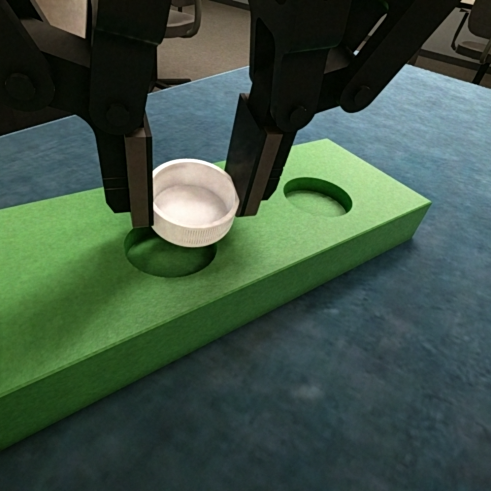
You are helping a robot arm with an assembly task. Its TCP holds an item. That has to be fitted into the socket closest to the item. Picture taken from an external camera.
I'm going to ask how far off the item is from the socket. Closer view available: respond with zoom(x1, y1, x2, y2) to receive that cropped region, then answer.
zoom(50, 100, 290, 340)
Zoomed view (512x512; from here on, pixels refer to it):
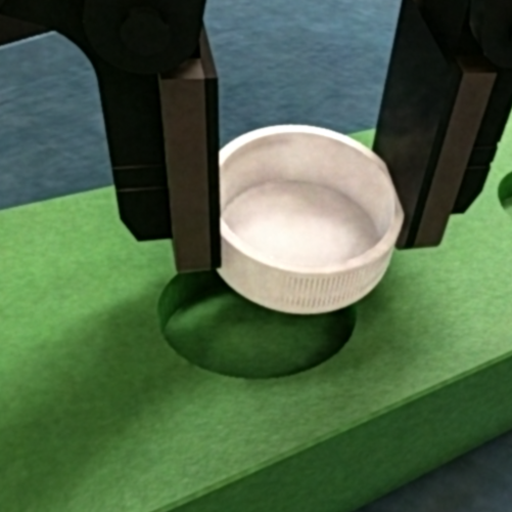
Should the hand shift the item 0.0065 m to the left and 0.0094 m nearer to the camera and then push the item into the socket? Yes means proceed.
No. Tilt the item's top 3.0 degrees to the left and 13.2 degrees further from the camera, pivoting on its bottom. Then make that move, and push it straight in.
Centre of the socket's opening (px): [259, 307]
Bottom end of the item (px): [299, 246]
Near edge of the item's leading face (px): [297, 318]
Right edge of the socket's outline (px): [356, 309]
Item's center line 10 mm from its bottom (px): [304, 207]
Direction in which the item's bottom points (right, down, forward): [-0.21, 0.57, 0.79]
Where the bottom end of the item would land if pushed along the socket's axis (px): [297, 273]
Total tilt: 13.5 degrees
